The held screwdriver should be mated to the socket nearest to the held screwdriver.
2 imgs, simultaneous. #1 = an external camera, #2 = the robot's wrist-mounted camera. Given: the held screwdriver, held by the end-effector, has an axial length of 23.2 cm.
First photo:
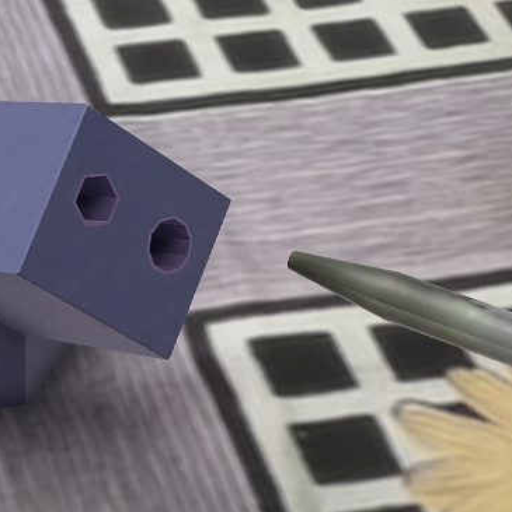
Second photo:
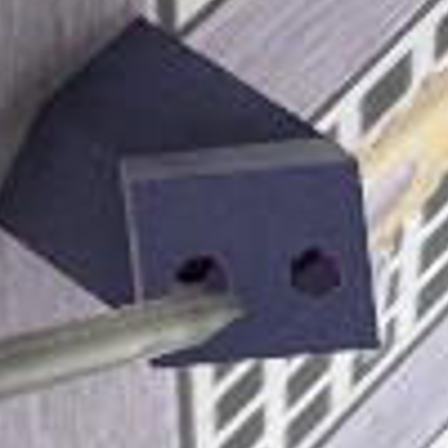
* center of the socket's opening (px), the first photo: (169, 245)
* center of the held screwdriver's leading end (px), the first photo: (291, 259)
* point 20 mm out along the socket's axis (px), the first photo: (267, 255)
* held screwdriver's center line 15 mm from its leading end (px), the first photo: (393, 297)
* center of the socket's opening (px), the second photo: (201, 284)
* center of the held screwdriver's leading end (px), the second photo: (234, 306)
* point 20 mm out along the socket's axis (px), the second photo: (212, 307)
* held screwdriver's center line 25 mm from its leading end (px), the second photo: (158, 325)
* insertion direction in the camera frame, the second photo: [0.14, -0.03, 0.99]
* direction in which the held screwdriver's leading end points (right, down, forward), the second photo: [0.54, 0.02, 0.84]
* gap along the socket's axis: 27.1 mm
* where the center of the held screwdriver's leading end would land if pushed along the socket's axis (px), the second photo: (217, 275)
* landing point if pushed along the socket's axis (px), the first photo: (156, 244)

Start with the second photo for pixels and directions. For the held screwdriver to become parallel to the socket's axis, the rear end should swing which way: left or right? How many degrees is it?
right, 25°

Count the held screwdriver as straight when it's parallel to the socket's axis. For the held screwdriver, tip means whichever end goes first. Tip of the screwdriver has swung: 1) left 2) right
2

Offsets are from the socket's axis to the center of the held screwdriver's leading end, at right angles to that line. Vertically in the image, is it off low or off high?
High

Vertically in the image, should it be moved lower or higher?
Lower

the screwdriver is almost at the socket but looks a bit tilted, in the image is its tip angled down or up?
its tip is angled down.

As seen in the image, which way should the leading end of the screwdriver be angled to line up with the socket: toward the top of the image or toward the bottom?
top
